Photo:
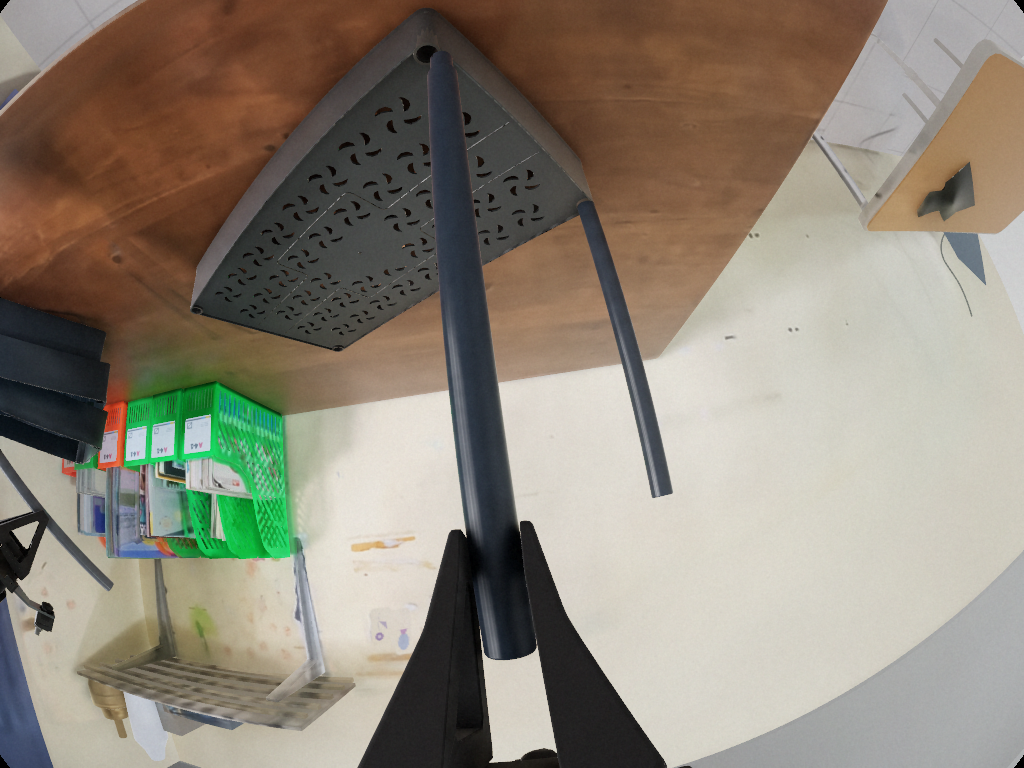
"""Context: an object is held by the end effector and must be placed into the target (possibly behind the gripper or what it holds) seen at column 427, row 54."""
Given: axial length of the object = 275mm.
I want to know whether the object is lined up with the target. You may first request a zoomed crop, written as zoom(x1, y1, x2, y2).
zoom(370, 20, 480, 130)
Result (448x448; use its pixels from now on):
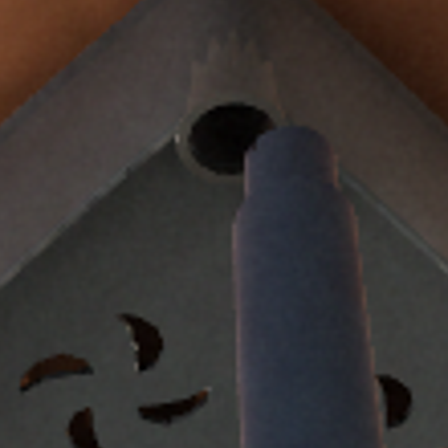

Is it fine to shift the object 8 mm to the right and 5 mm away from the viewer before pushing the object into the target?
Not yet. That move goes the wrong way. Shift the object 8 mm to the left and 5 mm away from the viewer. Then guide it straight in.

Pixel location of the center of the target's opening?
[232, 139]

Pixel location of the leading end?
[289, 162]

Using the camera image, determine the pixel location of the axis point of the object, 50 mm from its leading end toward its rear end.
[305, 358]

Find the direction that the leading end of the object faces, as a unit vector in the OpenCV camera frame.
[-0.14, -0.95, 0.29]

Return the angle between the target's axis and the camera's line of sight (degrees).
28 degrees

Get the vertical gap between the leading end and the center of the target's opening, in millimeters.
19 mm

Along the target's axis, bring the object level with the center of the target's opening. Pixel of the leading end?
[284, 104]

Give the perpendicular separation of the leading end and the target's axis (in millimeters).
9 mm
